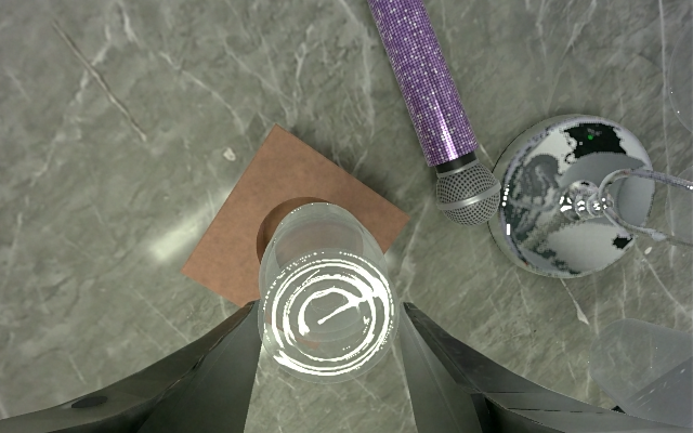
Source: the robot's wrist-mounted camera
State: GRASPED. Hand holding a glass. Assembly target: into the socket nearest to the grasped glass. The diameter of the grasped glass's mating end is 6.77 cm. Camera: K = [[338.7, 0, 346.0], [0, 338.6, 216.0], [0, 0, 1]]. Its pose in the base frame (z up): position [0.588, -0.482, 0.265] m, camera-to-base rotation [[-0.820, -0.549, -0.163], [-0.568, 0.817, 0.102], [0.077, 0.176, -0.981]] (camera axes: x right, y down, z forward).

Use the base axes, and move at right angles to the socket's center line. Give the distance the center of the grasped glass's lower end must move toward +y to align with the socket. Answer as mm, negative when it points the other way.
3.7
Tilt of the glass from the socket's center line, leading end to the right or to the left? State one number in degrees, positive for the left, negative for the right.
2
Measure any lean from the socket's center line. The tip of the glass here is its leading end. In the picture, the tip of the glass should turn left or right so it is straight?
right
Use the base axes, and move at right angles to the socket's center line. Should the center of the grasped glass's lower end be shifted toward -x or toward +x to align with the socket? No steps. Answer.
+x
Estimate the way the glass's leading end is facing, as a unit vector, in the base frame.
[0.01, 0.05, -1.00]
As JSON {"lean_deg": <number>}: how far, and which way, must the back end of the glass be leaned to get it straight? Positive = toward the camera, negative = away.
{"lean_deg": -2}
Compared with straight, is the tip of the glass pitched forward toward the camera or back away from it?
The tip is pitched back away from the camera.
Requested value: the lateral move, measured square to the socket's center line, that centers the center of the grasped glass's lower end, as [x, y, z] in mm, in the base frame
[8.6, 3.7, 0.0]
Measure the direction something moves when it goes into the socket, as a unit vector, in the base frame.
[0.00, 0.00, -1.00]
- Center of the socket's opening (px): [306, 246]
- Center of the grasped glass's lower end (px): [319, 249]
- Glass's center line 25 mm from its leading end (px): [321, 258]
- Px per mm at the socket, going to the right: 1.4
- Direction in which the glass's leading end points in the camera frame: [-0.11, -0.14, 0.98]
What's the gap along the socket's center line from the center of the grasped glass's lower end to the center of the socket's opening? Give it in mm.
Can't tell exactly from this far: roughly 0 to 13 mm. A closer look would help.
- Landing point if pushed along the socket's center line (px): [319, 248]
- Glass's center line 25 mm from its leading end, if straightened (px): [319, 259]
